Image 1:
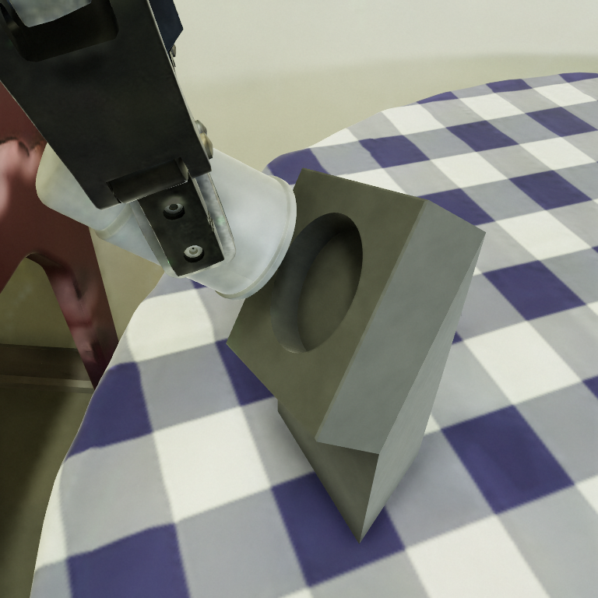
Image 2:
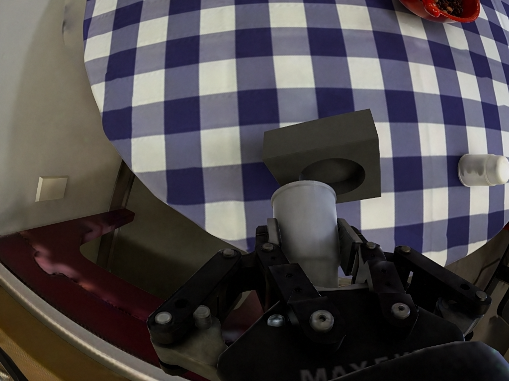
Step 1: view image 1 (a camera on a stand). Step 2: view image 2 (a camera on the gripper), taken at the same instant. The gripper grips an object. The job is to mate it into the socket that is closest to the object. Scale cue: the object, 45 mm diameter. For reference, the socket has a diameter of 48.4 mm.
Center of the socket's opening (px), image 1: (312, 281)
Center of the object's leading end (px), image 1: (252, 238)
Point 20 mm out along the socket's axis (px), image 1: (262, 262)
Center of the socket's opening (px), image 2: (332, 178)
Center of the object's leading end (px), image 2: (303, 200)
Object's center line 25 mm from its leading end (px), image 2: (306, 232)
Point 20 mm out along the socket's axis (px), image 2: (334, 203)
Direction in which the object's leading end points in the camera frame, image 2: [0.03, -0.82, 0.58]
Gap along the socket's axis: 16.1 mm
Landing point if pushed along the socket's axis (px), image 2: (303, 180)
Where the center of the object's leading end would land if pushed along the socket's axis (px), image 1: (290, 254)
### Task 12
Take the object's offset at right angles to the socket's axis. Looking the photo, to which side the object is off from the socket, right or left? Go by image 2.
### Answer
Left
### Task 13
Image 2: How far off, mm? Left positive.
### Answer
21.1 mm
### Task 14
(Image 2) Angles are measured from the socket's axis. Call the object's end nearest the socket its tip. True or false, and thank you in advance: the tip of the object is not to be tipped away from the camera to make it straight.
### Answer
True
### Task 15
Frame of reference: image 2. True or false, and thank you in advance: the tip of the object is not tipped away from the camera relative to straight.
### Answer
False
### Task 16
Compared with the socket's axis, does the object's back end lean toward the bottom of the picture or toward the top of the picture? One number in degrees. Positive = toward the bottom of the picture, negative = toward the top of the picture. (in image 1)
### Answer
-3
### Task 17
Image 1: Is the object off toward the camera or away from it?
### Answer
away
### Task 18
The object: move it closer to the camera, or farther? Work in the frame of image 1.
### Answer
Closer
